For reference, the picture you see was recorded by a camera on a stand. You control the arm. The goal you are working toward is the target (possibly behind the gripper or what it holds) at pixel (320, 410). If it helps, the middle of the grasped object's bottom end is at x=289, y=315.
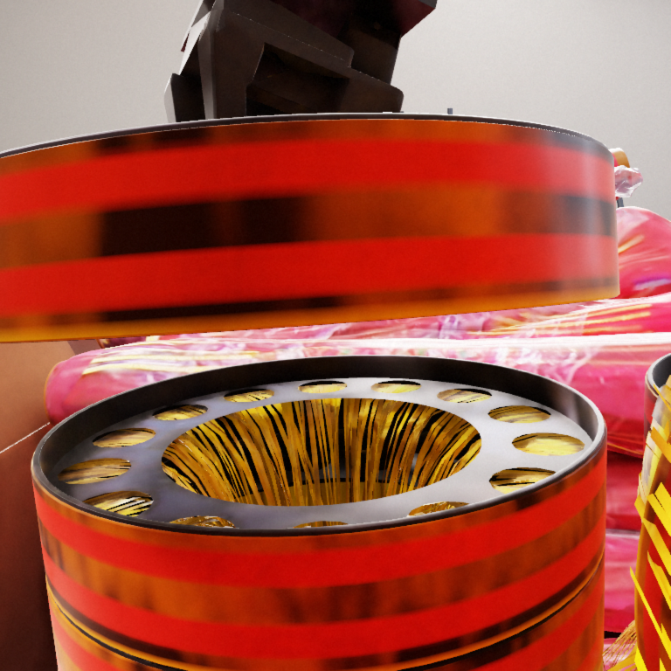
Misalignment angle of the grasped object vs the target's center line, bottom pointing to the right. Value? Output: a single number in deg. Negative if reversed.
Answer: 0

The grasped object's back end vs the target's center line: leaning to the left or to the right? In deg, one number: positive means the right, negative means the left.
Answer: 0

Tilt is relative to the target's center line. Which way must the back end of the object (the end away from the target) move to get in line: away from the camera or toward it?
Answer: Toward it

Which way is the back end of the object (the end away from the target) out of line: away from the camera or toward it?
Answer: Away from the camera

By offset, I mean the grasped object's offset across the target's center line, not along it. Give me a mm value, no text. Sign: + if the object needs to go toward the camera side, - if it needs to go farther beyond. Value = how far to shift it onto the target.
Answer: -21.0

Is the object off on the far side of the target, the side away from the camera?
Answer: No

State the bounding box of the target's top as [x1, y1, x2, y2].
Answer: [34, 354, 601, 531]

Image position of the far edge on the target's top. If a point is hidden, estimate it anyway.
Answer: x=313, y=355

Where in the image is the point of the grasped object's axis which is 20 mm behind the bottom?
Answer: x=284, y=241

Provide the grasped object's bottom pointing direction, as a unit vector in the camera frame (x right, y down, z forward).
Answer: [0.07, 1.00, 0.06]

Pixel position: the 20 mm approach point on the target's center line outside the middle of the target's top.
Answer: x=316, y=346

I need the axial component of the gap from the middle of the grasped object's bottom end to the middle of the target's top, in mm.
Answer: 33.3

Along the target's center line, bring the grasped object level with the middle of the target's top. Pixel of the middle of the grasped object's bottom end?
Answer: x=297, y=432

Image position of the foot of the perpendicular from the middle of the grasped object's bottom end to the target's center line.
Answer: x=313, y=303

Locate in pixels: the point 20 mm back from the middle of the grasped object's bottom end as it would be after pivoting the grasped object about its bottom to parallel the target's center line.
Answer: x=284, y=241
